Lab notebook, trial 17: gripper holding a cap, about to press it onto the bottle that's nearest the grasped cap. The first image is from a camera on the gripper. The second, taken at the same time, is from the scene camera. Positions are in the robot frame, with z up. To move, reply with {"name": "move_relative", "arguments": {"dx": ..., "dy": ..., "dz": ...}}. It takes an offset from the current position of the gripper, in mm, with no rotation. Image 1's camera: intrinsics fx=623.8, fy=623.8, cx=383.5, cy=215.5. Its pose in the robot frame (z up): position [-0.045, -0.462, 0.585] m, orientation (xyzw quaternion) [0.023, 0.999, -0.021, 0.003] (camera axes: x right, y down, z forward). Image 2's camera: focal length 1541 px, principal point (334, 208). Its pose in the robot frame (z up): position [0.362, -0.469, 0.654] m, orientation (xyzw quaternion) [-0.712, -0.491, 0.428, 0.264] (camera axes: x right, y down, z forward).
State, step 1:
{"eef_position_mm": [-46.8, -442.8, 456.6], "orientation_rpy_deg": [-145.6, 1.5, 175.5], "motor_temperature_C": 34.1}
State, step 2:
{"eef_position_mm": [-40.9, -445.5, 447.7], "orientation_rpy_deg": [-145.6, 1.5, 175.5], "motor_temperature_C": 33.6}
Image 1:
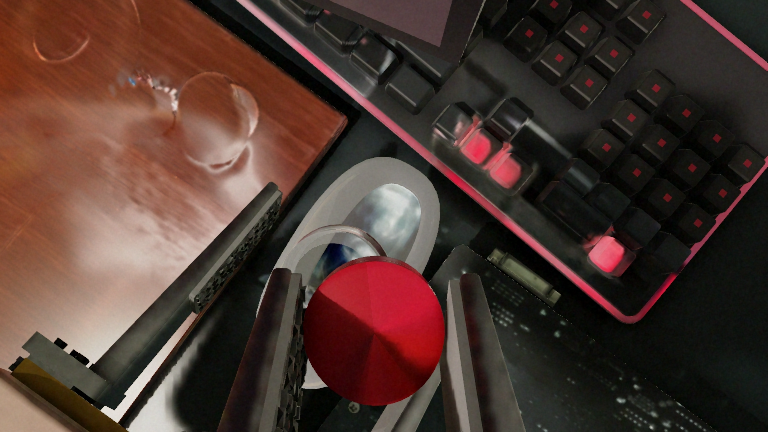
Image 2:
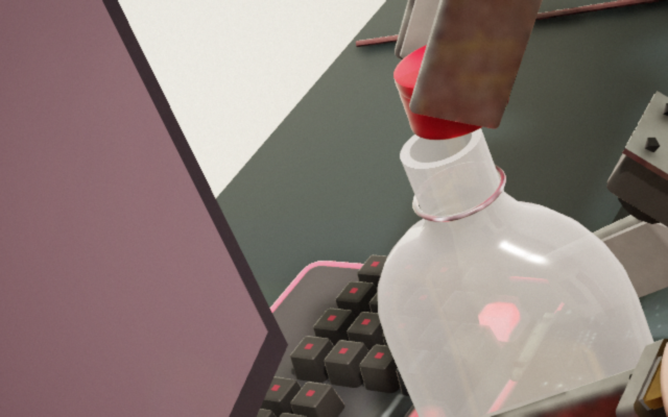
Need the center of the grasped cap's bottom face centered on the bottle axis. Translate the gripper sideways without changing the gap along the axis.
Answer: {"name": "move_relative", "arguments": {"dx": 9.8, "dy": -9.1, "dz": 0.0}}
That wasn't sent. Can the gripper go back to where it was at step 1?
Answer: {"name": "move_relative", "arguments": {"dx": -5.9, "dy": 2.7, "dz": 8.9}}
